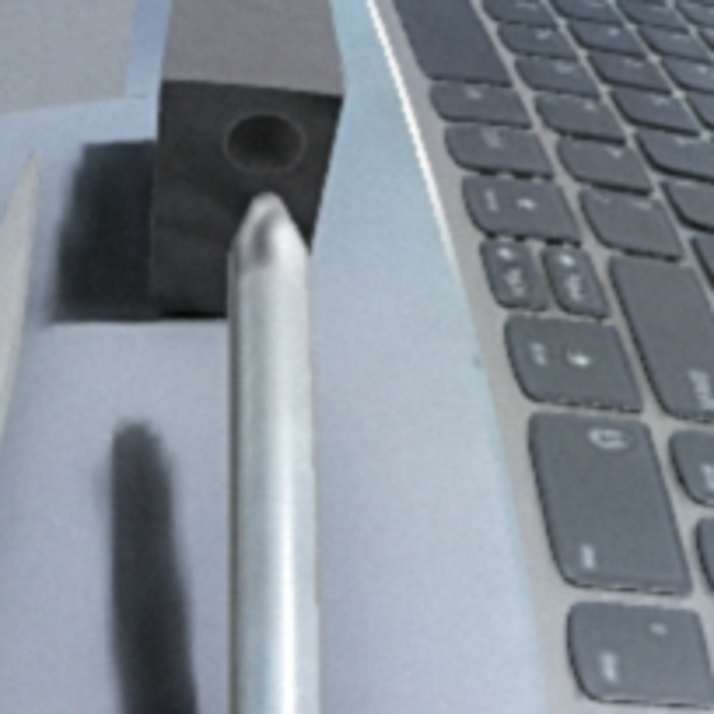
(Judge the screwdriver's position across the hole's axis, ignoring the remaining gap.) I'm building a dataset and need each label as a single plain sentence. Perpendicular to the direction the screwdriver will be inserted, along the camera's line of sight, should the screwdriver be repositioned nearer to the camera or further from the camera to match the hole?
It should be repositioned further from the camera.
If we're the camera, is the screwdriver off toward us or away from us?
toward us
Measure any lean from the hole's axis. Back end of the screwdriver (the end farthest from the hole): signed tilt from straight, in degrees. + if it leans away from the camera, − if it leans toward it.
13°
